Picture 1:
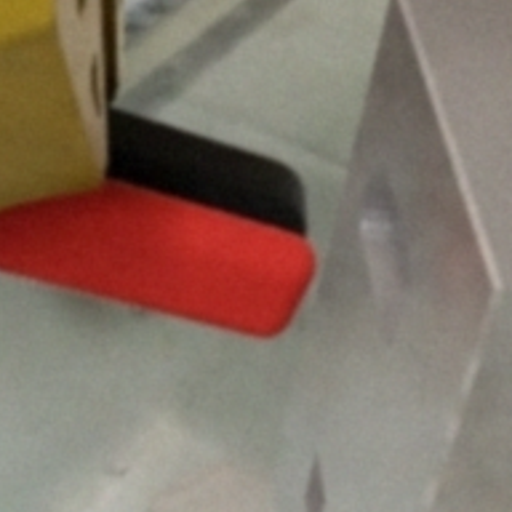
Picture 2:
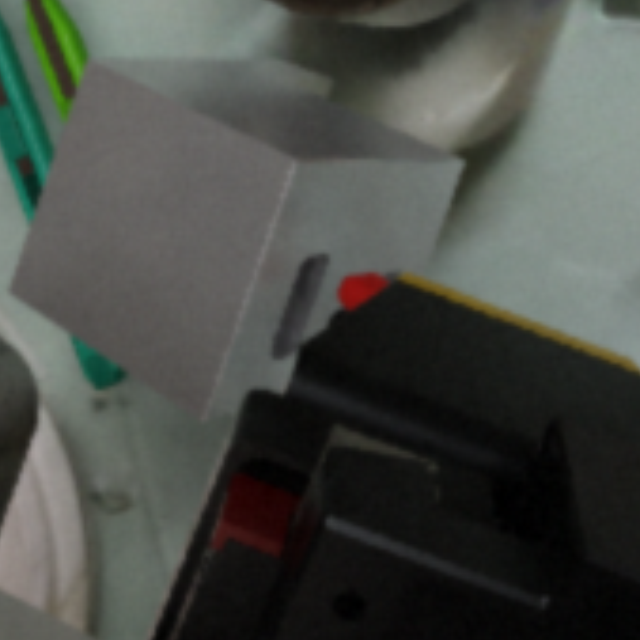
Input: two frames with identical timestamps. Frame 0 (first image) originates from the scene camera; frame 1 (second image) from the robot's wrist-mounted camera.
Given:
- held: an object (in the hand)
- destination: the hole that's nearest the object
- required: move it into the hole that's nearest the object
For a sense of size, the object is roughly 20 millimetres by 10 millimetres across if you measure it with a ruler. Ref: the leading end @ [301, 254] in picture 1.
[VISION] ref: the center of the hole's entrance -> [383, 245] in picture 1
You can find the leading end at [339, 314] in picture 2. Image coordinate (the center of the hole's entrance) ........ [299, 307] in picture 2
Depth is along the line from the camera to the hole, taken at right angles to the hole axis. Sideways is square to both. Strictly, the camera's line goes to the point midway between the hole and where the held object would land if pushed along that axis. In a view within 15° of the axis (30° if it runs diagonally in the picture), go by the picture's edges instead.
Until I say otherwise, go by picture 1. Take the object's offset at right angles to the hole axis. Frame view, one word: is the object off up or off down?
down

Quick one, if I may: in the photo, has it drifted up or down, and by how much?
Down, 1 mm

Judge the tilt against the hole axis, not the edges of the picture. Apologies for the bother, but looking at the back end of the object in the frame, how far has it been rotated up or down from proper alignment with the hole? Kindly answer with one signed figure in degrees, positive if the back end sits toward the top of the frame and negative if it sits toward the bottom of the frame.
+15°

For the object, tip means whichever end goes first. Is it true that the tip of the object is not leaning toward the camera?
Yes

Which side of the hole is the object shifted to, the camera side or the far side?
The camera side, 3 mm.

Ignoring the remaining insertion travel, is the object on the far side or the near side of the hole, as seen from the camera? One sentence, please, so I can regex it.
It is on the near side.

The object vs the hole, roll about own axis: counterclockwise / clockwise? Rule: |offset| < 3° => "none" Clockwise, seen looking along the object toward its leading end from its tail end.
Counterclockwise

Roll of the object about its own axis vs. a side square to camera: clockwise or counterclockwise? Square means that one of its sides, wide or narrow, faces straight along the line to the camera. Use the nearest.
Clockwise
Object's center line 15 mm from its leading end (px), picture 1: [135, 205]
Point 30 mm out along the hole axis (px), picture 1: [39, 232]
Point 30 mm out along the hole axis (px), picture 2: [441, 387]
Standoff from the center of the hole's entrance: 8 mm
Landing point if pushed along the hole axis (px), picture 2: [302, 293]
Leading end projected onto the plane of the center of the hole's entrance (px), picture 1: [389, 257]

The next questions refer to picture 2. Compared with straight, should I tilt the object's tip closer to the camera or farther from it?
Closer to the camera.

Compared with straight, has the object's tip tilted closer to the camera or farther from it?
Farther from the camera.
